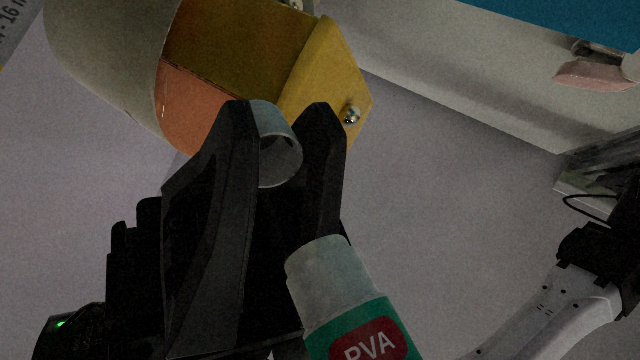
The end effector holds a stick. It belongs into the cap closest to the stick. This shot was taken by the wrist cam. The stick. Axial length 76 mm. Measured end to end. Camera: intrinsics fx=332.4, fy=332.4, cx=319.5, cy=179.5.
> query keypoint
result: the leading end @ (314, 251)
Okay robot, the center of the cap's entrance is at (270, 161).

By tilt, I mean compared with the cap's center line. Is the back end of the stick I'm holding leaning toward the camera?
No.

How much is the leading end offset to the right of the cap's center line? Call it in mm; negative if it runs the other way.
0

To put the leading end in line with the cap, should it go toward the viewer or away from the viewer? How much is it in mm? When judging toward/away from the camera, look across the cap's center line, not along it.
5 mm toward

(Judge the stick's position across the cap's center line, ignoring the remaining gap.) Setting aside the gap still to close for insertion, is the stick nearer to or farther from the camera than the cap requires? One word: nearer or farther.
farther

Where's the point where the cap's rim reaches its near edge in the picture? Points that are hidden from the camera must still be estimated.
(259, 137)

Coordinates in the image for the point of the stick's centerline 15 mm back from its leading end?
(344, 313)

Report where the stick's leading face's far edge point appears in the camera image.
(318, 260)

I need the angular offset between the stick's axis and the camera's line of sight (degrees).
71

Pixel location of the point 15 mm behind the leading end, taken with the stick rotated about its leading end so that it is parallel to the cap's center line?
(341, 308)

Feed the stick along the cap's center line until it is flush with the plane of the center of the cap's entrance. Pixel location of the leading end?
(277, 173)
